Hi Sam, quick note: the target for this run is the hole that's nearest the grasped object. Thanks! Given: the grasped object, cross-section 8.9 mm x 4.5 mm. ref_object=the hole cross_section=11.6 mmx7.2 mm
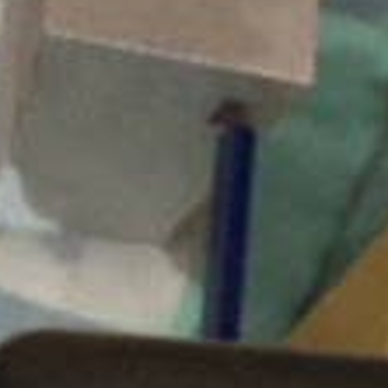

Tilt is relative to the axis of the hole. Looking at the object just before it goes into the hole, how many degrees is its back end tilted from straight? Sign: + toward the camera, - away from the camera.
-8°

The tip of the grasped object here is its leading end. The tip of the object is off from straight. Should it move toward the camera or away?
away
